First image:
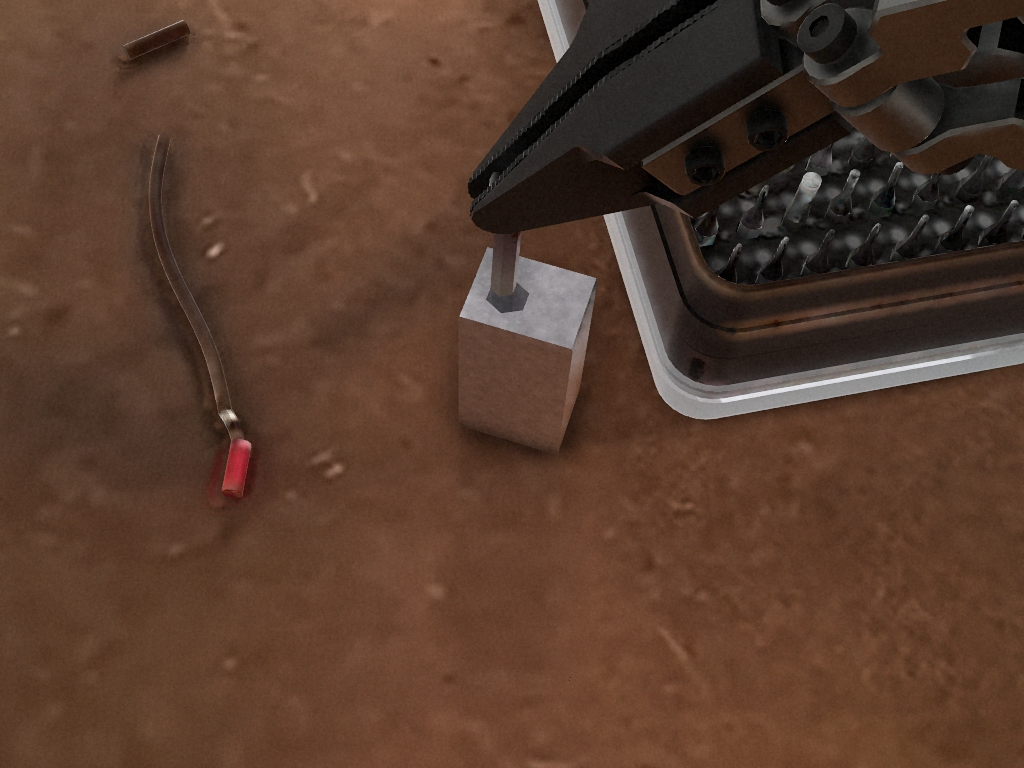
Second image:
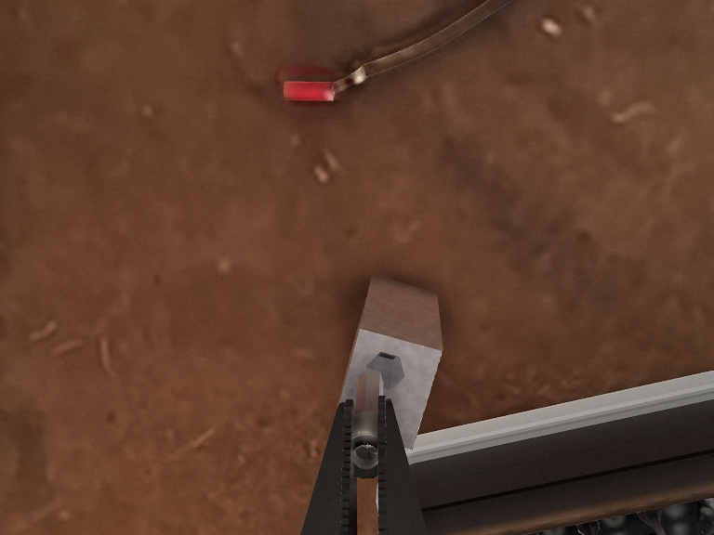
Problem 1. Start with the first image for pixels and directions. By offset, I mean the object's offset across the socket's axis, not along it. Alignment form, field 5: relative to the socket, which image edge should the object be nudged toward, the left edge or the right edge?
Right edge

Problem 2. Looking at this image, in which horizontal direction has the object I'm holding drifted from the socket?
To the left.

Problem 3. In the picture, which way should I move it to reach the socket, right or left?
right

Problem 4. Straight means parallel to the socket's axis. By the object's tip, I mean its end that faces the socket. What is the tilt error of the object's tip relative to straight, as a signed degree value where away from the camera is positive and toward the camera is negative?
-2°

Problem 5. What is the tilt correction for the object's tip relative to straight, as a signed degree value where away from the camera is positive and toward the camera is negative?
+2°

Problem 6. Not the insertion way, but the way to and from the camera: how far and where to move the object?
2 mm farther from the camera

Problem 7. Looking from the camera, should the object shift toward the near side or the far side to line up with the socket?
Far side

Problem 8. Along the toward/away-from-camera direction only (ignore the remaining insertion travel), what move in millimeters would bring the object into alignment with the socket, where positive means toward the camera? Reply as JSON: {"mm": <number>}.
{"mm": -2}
